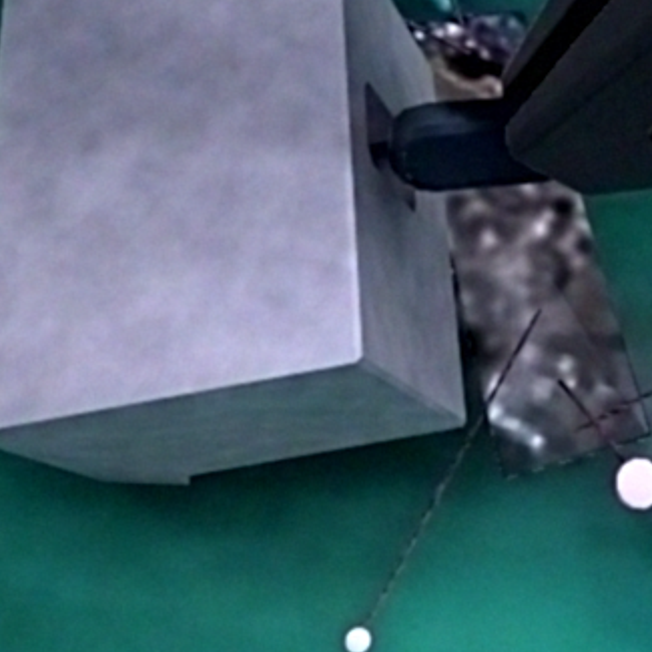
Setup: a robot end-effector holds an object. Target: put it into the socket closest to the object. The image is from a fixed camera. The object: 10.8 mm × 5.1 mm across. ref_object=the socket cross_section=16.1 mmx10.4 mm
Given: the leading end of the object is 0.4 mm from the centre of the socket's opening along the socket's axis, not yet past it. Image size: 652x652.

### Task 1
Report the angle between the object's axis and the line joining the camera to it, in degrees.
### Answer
84°
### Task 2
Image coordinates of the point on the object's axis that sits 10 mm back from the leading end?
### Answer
(479, 144)
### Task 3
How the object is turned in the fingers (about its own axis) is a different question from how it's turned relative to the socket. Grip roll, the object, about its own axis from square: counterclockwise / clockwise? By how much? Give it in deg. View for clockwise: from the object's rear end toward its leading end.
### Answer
Clockwise, 10°
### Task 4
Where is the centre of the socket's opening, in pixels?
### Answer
(391, 149)
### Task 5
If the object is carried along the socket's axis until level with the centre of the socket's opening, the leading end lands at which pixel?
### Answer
(386, 152)
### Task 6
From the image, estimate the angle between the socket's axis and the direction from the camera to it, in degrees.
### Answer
75°
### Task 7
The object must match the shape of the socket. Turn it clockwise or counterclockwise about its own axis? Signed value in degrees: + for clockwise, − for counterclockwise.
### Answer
-16
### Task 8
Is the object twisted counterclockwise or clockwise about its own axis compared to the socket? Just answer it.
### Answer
Clockwise
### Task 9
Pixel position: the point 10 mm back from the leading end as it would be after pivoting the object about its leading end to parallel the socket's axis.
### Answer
(476, 134)
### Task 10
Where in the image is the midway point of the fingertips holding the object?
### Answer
(540, 140)
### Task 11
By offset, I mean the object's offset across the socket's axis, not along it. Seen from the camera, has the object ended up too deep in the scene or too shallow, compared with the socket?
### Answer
Too shallow
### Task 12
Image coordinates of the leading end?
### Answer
(389, 151)
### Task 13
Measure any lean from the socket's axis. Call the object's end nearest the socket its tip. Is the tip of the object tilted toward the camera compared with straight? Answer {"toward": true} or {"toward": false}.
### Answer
{"toward": true}
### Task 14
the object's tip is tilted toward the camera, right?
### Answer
yes
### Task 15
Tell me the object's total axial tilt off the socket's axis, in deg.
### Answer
11°
